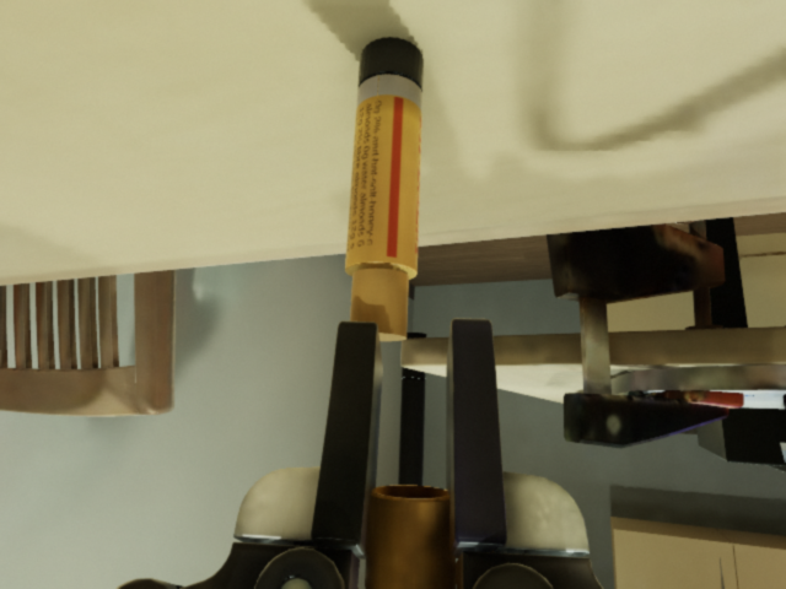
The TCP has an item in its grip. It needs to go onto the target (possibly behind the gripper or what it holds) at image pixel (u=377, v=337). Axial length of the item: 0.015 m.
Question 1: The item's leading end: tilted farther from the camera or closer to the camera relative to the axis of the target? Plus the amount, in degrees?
0°

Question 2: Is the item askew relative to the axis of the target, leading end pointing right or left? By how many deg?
1° left

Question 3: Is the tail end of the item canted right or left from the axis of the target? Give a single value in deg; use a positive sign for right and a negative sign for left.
1

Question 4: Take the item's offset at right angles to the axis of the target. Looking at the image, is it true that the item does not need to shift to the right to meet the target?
Yes

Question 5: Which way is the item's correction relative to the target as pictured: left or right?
Left

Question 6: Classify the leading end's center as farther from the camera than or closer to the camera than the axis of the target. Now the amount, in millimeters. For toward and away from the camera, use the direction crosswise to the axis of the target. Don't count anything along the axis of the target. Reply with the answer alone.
5.2 mm closer

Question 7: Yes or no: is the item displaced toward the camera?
Yes

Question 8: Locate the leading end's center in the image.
(411,491)

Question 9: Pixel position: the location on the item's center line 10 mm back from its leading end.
(410,553)

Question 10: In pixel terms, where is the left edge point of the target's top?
(348,336)

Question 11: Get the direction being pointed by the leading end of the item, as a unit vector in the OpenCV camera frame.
[0.03, -0.97, 0.23]

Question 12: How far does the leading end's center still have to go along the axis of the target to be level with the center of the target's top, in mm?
27.8 mm

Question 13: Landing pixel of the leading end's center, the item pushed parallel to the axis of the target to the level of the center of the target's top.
(416,334)

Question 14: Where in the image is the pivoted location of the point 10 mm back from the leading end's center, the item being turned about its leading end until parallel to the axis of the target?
(409,553)
